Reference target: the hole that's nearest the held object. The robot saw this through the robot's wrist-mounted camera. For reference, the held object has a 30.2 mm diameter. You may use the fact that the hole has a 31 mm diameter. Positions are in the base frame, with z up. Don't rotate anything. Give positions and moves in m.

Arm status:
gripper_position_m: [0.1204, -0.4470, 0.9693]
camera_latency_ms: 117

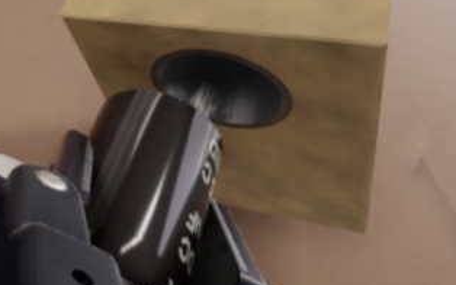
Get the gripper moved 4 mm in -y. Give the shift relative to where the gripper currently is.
[0.0000, -0.0040, 0.0000]
